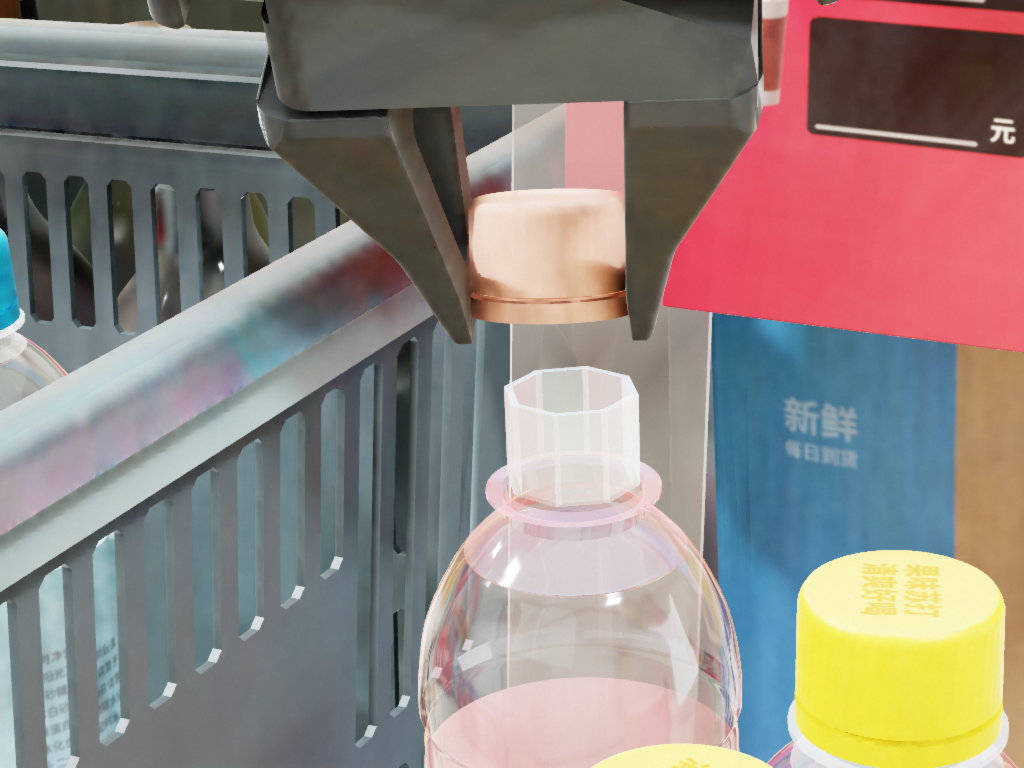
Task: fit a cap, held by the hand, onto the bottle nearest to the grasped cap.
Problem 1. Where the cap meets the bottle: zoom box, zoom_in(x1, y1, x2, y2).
zoom_in(440, 90, 780, 430)
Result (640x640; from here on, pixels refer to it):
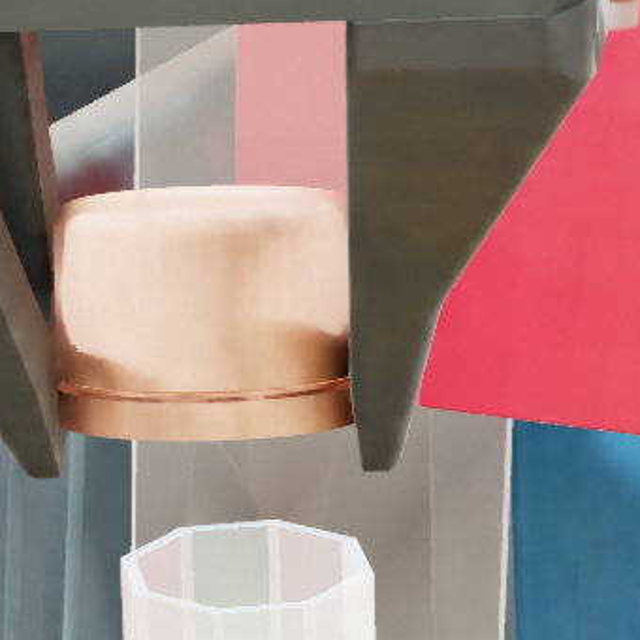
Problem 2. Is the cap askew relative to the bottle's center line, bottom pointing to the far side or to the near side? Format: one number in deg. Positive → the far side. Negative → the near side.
-11
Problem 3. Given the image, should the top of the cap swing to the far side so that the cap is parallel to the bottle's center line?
no
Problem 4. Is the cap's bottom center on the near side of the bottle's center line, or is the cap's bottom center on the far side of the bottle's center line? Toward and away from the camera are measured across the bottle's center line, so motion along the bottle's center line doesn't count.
far side
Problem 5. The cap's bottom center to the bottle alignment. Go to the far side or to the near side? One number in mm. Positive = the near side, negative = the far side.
6.8
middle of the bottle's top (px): (246, 565)
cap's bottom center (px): (212, 416)
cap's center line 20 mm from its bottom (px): (206, 204)
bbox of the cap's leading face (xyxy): [55, 393, 369, 441]
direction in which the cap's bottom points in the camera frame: [0.03, 0.98, 0.18]
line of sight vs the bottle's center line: 68°
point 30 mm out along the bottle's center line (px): (237, 260)
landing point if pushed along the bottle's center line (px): (216, 540)
